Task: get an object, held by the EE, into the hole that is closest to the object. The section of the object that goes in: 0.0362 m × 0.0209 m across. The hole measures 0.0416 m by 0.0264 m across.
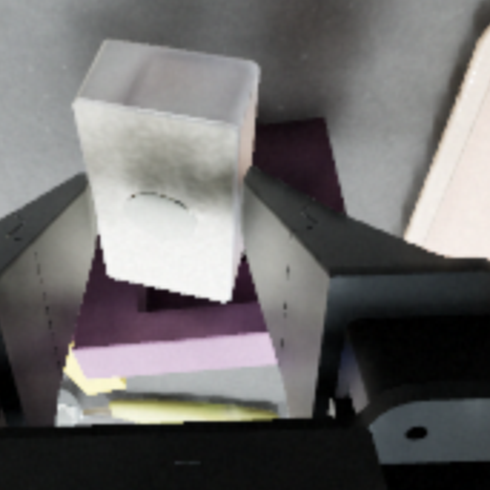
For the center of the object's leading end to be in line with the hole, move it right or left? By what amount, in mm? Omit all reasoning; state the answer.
Right, 7.2 mm

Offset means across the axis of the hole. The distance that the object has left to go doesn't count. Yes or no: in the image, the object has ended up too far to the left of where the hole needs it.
Yes

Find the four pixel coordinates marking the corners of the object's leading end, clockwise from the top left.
(129, 221), (243, 244), (228, 304), (108, 277)

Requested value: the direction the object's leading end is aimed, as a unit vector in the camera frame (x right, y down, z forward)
[0.04, 0.59, 0.80]

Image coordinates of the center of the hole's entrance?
(203, 270)

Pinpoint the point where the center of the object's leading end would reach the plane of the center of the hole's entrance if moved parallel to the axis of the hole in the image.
(182, 284)

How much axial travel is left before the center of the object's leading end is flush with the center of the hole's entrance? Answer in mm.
12.1 mm

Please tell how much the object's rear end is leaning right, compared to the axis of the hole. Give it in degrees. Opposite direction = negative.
6

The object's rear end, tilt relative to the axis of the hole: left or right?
Right

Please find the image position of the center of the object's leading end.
(176, 260)

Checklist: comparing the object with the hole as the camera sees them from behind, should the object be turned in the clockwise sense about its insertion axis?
No

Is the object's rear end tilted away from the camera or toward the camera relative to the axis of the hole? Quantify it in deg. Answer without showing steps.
Toward, 5 degrees

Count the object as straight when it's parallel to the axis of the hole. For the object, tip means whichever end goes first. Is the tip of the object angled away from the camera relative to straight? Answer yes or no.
yes

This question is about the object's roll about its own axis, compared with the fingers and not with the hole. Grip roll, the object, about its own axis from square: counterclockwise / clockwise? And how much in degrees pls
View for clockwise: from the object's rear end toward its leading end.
Clockwise, 16 degrees

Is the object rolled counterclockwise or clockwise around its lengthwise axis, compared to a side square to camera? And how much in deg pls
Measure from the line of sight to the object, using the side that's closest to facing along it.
Clockwise, 18 degrees

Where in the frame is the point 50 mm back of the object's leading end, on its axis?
(171, 144)

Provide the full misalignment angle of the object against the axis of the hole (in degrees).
8 degrees
